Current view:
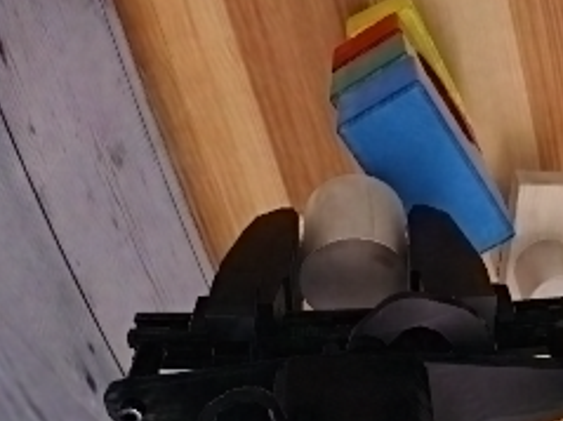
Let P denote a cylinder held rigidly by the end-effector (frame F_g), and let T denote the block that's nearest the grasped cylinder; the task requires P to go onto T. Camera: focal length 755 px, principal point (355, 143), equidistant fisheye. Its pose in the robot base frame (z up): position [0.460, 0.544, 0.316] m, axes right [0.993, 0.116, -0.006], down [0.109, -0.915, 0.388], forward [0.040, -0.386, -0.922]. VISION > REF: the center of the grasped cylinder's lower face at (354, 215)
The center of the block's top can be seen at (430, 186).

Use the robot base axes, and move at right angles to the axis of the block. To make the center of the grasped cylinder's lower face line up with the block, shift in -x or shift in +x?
+x
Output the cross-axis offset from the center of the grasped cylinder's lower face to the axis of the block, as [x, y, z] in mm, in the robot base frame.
[21.7, 6.9, 0.0]
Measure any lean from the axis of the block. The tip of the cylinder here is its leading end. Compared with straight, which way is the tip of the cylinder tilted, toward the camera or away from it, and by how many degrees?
Toward the camera, 6°
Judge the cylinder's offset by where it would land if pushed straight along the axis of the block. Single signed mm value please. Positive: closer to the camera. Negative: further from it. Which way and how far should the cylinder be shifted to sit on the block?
2
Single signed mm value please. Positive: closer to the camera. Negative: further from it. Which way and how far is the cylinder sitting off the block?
-2
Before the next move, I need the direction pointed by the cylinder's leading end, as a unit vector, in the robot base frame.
[-0.02, 0.10, -0.99]
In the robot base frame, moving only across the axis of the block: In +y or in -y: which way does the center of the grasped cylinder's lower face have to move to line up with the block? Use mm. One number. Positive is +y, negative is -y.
7
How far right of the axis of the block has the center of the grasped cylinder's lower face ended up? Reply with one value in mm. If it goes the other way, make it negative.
-23
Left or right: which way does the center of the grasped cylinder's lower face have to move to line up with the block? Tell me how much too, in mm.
Right, 23 mm
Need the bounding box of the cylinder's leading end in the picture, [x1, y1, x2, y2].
[304, 173, 403, 254]
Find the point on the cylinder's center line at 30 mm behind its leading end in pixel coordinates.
(354, 282)
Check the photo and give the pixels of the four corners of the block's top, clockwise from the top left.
(333, 130), (419, 79), (517, 237), (438, 279)
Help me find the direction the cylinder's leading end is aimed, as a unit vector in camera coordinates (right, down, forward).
[0.00, -0.48, 0.88]
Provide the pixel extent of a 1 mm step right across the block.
3.4
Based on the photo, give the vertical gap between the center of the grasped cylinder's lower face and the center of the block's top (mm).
10 mm
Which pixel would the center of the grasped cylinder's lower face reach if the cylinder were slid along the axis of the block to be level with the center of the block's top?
(354, 199)
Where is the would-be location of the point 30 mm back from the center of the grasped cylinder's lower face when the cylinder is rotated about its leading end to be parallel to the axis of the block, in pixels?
(353, 272)
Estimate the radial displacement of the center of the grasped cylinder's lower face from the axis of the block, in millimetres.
23 mm
